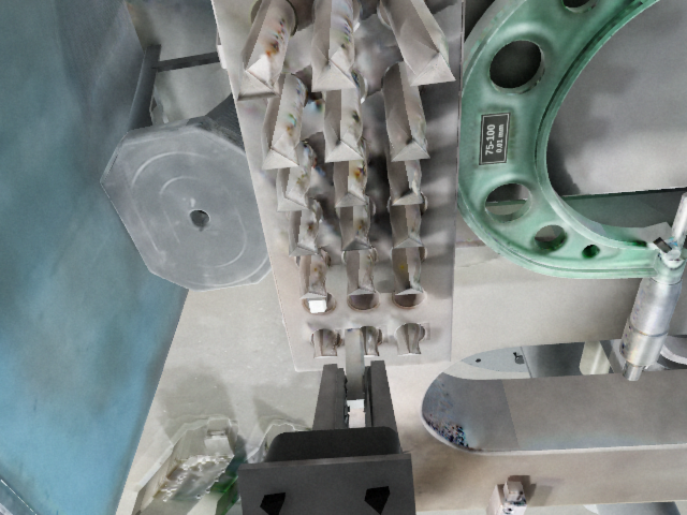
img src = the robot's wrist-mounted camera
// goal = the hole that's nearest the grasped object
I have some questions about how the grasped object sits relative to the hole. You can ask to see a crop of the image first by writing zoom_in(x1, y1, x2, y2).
zoom_in(280, 240, 450, 410)
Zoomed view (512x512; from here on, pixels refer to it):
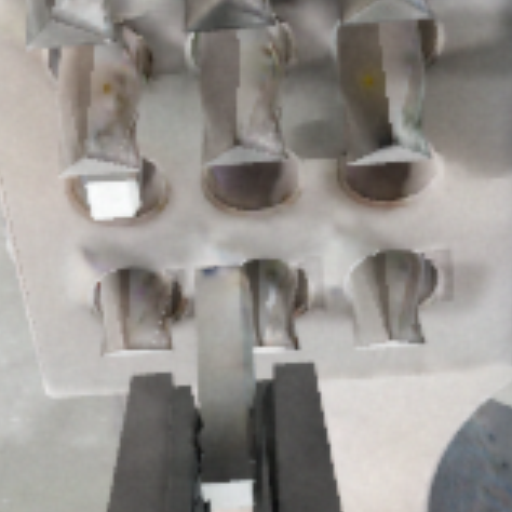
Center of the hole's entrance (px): (253, 180)
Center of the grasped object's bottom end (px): (223, 280)
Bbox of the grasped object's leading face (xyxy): [194, 263, 251, 296]
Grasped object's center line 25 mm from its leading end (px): (231, 480)
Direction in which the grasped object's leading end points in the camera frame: [-0.02, -0.75, 0.66]
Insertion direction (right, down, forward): [0.01, -0.63, 0.78]
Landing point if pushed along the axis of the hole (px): (222, 169)
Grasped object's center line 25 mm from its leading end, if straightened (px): (224, 457)
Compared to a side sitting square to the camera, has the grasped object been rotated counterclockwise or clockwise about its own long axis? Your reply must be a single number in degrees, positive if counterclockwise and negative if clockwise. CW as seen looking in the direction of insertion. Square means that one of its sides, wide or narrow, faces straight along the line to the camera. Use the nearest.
4
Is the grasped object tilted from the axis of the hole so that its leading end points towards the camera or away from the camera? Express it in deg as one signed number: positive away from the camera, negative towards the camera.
-10
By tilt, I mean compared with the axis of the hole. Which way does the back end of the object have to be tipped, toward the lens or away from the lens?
Toward the lens
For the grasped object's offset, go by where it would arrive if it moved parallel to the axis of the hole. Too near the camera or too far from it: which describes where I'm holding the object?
Too near the camera.
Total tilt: 10°
